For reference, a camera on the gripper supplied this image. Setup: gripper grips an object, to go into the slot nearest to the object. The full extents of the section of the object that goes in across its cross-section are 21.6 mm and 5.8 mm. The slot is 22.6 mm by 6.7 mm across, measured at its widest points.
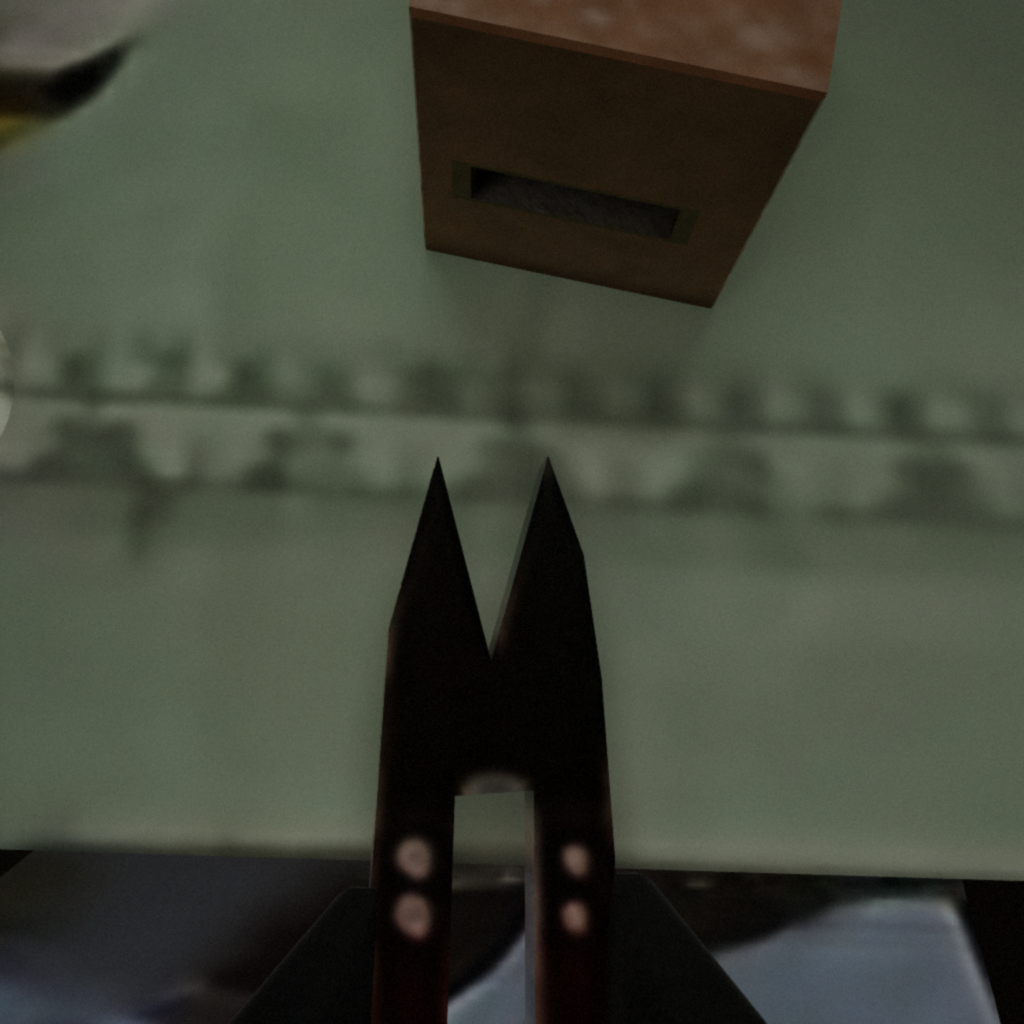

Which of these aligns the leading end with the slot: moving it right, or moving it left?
Right
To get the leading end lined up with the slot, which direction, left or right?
Right
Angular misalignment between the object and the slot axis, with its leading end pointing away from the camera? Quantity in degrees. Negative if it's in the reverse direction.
-1.3
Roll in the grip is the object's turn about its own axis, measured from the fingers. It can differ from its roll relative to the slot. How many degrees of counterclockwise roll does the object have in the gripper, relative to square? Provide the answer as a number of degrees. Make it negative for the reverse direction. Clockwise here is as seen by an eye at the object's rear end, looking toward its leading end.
-7.5
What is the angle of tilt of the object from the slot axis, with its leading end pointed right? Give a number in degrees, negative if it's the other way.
-11.3
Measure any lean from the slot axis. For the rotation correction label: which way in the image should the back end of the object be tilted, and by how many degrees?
Left, 11.3°
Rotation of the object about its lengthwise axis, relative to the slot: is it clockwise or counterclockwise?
Clockwise
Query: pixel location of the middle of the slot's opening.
(572, 203)
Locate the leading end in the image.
(491, 460)
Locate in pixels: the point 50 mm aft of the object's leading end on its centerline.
(486, 979)
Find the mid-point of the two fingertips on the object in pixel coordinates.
(491, 935)
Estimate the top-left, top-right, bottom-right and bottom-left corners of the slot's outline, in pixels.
(470, 166), (680, 210), (669, 239), (470, 198)
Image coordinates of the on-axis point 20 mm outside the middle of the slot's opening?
(536, 374)
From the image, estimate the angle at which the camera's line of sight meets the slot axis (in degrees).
61.3°
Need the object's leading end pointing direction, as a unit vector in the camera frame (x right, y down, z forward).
[0.00, -0.98, 0.20]
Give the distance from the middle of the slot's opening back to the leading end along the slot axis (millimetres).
30.0 mm
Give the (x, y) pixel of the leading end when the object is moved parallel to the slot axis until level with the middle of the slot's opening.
(547, 199)
